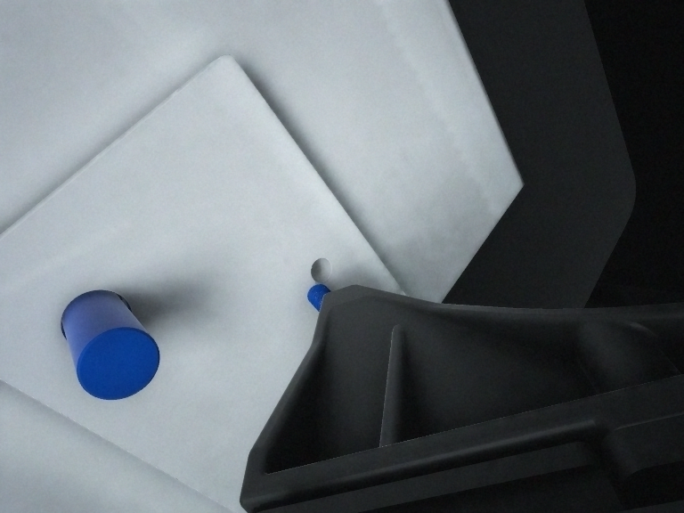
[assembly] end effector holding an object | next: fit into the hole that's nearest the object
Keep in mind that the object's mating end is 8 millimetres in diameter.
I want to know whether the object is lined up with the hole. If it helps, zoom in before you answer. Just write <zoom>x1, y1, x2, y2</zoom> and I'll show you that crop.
<zoom>270, 240, 370, 340</zoom>
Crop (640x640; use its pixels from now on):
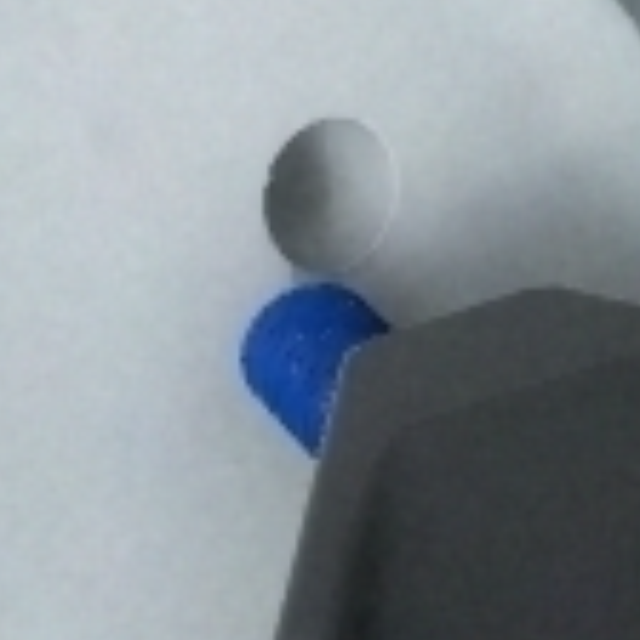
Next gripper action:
Tilt the object's back end 14° up in the image and 3° away from the camera, pivoting on its leading end. Move the object 8.5 mm up in the image and 1.6 mm away from the camera. Then guide it straight in.
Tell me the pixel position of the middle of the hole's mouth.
(332, 195)
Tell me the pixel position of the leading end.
(305, 343)
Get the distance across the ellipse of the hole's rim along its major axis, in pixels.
154 px
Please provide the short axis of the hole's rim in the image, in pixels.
126 px
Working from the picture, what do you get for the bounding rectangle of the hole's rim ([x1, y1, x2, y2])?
[266, 119, 396, 270]
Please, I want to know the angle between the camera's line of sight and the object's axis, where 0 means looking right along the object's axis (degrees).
36°
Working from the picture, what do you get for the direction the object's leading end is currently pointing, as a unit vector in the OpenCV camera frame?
[-0.46, -0.36, 0.81]
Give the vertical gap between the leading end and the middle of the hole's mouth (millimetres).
4.5 mm
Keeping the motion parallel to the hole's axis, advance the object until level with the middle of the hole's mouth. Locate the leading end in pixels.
(262, 326)
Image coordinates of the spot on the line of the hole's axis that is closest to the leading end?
(375, 208)
